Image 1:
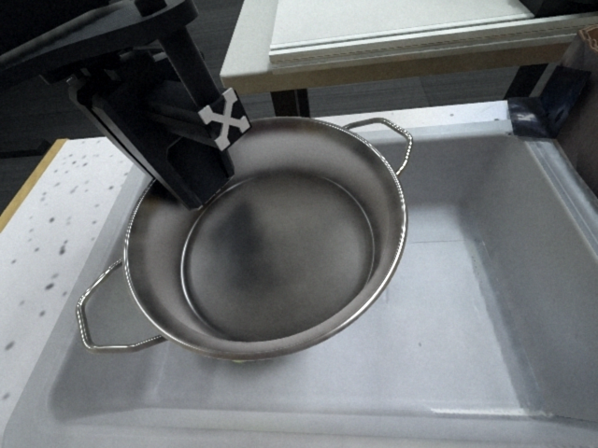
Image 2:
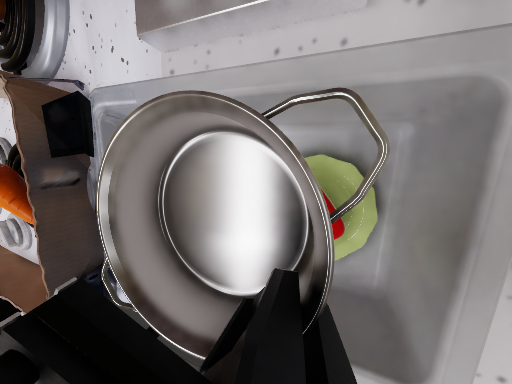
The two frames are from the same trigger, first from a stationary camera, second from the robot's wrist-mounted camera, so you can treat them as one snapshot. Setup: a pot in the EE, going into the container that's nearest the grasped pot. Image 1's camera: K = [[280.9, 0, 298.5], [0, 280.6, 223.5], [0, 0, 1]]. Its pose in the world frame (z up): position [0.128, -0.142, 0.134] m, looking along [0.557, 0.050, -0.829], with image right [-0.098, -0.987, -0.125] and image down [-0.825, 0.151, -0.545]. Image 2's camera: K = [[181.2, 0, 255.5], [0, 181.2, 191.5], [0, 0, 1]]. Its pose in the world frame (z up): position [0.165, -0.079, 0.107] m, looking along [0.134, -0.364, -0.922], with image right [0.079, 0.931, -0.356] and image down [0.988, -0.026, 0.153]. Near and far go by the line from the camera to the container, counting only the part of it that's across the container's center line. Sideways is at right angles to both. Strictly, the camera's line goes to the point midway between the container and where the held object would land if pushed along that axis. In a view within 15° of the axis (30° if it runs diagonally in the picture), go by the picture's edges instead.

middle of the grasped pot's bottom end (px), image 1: (276, 245)
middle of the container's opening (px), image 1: (323, 248)
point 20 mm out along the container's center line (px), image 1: (321, 228)
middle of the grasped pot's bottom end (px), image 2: (225, 217)
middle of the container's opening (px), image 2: (223, 219)
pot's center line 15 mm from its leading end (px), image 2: (206, 227)
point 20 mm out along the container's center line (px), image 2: (205, 229)
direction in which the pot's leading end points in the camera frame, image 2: [0.35, -0.15, 0.92]
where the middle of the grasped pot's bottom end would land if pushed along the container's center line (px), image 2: (249, 204)
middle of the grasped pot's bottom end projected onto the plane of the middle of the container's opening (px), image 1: (287, 273)
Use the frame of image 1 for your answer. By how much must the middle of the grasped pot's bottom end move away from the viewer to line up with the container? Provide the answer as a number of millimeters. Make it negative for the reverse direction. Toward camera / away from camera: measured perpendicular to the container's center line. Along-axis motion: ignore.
9
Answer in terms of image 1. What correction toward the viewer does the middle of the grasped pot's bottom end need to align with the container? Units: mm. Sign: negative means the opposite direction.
-9
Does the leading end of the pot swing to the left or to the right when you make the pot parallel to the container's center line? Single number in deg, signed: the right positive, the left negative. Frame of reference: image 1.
-0.1
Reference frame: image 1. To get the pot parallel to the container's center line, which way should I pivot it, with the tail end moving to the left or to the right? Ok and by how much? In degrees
0.1 degrees right
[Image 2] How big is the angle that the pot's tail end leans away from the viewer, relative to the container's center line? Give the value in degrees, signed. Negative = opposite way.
-0.1
